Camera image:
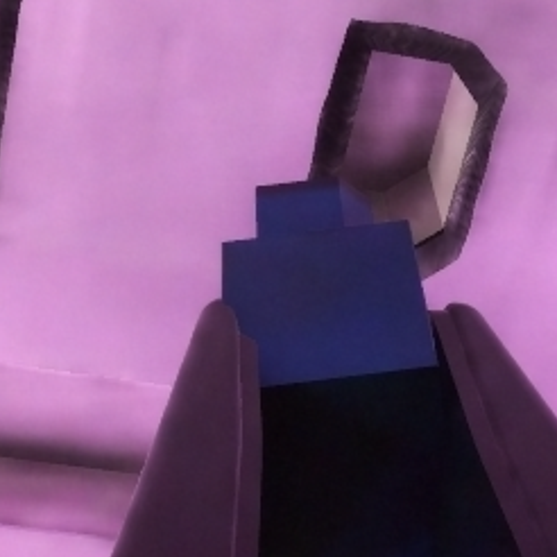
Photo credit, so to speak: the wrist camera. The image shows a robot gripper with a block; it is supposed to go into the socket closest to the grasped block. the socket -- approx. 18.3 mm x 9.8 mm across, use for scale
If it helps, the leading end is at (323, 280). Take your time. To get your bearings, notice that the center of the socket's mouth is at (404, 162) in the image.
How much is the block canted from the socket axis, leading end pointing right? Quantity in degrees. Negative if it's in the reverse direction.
+0.5
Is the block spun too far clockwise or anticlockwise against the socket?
anticlockwise
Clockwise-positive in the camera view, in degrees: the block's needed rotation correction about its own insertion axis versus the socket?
18.4°
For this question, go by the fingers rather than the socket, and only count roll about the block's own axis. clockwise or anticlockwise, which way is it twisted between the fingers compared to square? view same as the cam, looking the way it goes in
anticlockwise
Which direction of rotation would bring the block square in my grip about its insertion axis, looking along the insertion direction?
Clockwise
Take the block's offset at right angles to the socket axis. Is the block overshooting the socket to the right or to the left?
left
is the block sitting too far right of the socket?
no
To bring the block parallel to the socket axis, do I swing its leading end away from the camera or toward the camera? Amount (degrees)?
Toward, 0.1°
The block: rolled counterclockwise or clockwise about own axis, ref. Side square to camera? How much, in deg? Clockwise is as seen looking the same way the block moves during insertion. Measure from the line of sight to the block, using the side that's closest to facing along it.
Counterclockwise, 1.0°
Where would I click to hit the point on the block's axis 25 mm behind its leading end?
(346, 513)
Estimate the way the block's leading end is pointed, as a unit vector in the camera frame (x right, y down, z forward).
[-0.09, -0.41, 0.91]
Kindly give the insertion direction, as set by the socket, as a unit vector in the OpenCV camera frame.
[-0.10, -0.41, 0.91]
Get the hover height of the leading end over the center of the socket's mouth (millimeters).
15.6 mm
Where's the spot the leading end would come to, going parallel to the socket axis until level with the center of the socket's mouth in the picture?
(311, 176)
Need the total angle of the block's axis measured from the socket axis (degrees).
0.5°
